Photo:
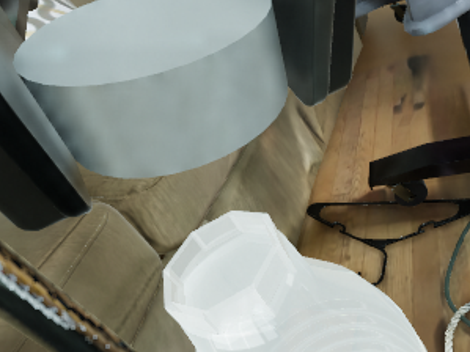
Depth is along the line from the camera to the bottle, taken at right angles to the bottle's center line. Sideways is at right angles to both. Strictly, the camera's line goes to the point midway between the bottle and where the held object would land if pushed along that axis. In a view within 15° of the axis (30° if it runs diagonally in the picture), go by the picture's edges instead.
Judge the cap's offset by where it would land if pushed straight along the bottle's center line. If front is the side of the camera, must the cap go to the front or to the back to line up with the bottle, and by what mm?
To the back, 7.3 mm.

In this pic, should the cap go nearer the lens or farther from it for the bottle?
Farther

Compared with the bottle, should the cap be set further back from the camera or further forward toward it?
Further back

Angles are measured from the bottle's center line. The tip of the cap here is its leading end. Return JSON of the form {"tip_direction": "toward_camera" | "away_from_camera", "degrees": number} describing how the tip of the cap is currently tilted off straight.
{"tip_direction": "away_from_camera", "degrees": 10}

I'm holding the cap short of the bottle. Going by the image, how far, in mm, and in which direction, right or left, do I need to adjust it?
8.9 mm, left

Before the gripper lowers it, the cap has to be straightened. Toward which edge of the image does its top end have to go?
Left
